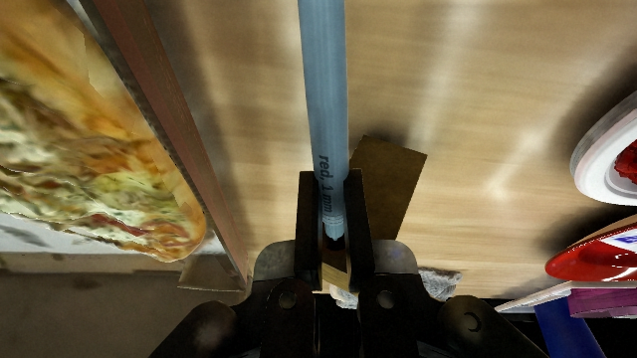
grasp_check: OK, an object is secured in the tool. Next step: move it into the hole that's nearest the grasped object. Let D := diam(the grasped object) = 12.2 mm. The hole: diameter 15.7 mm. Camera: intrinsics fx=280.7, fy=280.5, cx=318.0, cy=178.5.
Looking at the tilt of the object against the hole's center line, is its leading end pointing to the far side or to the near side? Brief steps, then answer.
Leading end at [335, 239]
50 mm back along its center line: [331, 171]
If it were straight, that would be at [332, 182]
The difference has a component of 11.3 px to the far side
At about 2.45 px/mm, that's 11.3 / 2.45 = 4.6 mm
Its tail end leans asin(4.6 / 50) = 5° that way, so its leading end points to the near side
So: near side
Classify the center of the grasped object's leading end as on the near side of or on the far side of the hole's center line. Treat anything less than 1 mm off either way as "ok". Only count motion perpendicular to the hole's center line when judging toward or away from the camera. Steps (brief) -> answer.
Leading end at [335, 239], hole at [335, 235]
Gap along the axis ≈ 2.6 mm
Pushed straight in, it lands at [335, 241]
Its miss has a component of 5.6 px to the near side
Scale that way ≈ 1.93 px/mm
Offset = 5.6 / 1.93 = 2.9 mm
So: near side
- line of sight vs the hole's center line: 22 degrees
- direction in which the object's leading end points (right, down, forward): [0.08, 0.63, 0.77]
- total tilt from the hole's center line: 5 degrees
